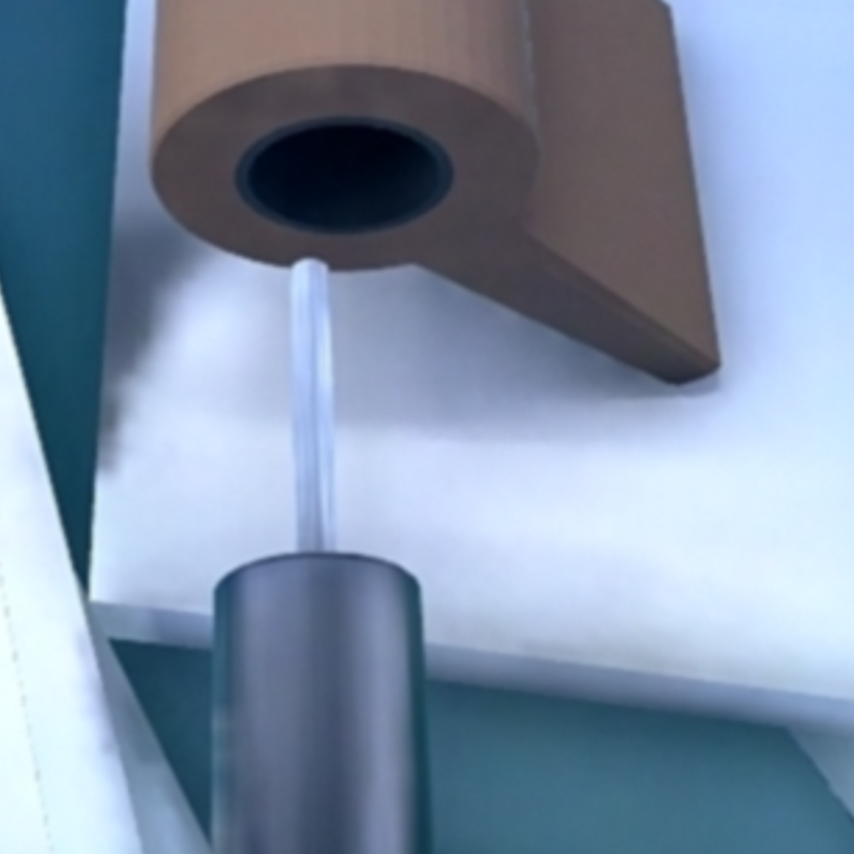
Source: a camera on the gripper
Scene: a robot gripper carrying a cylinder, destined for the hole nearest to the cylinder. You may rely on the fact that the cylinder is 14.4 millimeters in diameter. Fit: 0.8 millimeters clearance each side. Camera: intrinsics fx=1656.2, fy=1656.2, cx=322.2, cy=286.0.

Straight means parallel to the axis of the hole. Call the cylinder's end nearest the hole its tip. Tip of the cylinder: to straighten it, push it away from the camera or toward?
Toward

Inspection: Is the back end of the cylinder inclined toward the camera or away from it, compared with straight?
The back end is inclined 2° toward the camera.

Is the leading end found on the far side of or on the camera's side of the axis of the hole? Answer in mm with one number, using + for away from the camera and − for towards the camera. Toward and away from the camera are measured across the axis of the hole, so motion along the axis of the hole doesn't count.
-5.0

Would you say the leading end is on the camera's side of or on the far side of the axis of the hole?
Camera's side

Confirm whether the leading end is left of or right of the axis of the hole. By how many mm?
2.9 mm left

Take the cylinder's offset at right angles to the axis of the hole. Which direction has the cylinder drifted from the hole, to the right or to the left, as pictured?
It has drifted to the left.

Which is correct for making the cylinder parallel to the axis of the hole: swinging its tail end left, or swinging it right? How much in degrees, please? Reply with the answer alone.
1° left
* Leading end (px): (309, 265)
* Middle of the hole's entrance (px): (344, 178)
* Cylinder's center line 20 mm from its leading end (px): (315, 502)
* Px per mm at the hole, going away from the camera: 6.4
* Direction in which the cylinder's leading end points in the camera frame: [-0.02, -0.86, 0.51]
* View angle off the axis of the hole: 58°
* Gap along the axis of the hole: 11.2 mm
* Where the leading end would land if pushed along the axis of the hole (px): (308, 146)
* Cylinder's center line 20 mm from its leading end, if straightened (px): (311, 506)
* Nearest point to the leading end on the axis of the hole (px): (346, 295)
